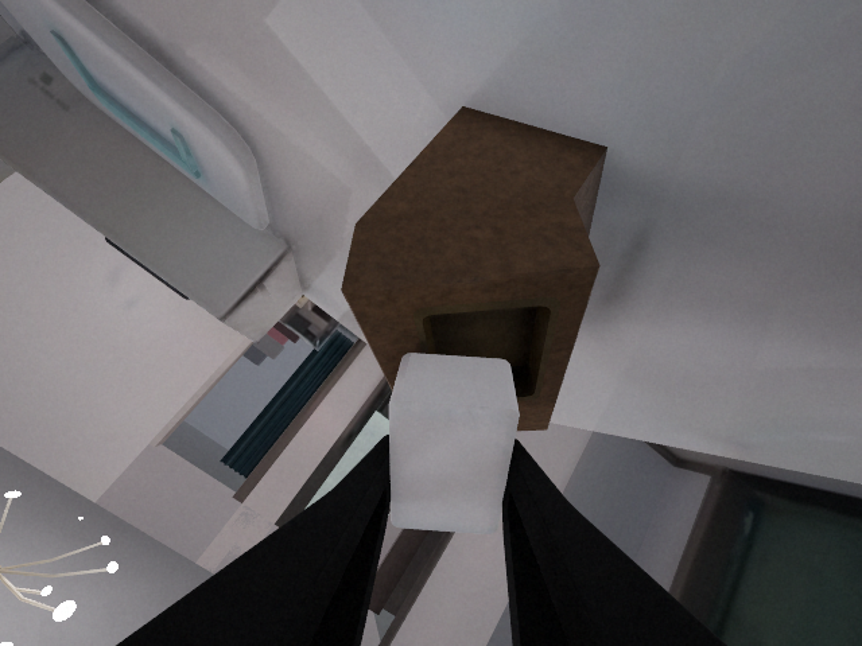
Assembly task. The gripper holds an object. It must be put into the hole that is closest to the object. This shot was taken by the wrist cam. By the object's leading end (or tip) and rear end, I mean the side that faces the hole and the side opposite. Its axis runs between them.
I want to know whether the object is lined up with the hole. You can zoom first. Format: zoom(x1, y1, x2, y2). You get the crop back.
zoom(280, 240, 620, 580)
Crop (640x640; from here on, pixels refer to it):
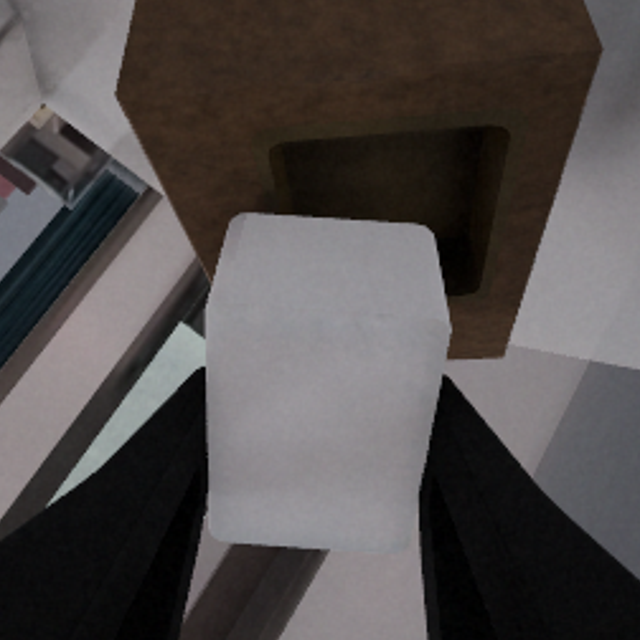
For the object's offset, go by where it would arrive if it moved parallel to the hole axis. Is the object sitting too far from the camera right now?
Yes
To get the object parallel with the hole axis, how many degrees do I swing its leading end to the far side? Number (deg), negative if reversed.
-24
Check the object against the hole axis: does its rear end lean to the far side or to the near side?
Near side
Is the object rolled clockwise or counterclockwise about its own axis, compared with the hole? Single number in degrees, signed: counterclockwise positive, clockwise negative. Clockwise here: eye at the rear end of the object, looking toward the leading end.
-8
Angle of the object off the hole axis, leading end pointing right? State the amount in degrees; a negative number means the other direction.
2
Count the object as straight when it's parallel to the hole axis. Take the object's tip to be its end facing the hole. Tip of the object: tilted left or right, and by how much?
Right by 2°
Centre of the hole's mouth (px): (385, 233)
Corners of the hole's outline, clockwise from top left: (256, 144), (513, 123), (478, 296), (302, 306)
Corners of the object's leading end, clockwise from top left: (223, 206), (435, 221), (399, 445), (229, 430)
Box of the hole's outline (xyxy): [256, 123, 513, 306]
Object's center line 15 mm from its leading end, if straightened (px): (322, 426)
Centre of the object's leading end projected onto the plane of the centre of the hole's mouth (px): (318, 266)
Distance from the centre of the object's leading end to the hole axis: 16.8 mm
